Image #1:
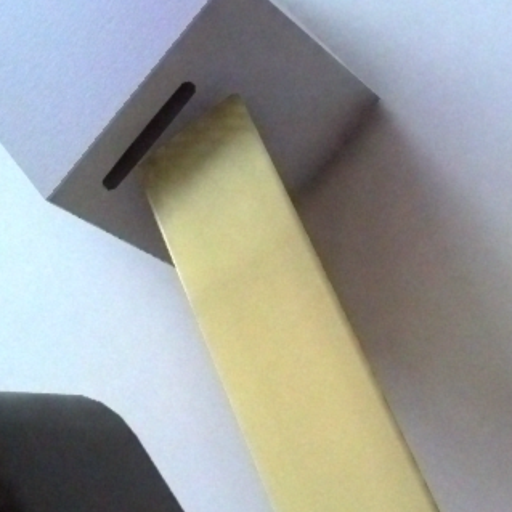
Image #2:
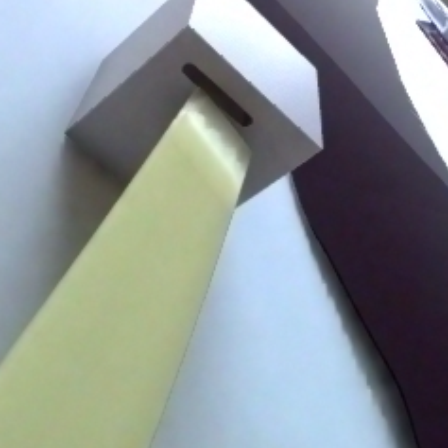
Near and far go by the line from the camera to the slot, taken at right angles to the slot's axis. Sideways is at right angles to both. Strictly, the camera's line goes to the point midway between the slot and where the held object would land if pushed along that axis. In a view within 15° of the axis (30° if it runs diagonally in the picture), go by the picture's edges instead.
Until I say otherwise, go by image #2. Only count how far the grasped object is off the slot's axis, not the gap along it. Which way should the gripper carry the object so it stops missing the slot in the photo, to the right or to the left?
It should carry it to the left.
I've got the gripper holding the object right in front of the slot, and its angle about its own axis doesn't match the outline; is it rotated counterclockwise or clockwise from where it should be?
It's rotated 5° clockwise from where it should be.
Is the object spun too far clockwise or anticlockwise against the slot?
clockwise
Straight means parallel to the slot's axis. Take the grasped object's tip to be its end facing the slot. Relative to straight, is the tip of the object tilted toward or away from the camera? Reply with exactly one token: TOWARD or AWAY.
AWAY
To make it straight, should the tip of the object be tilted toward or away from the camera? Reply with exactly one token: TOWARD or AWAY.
TOWARD
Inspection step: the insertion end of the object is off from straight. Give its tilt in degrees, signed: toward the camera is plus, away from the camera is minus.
-12°
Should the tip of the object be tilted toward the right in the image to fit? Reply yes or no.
no
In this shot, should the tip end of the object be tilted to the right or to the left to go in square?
It should be tilted to the left.
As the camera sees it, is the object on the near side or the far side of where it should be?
the far side
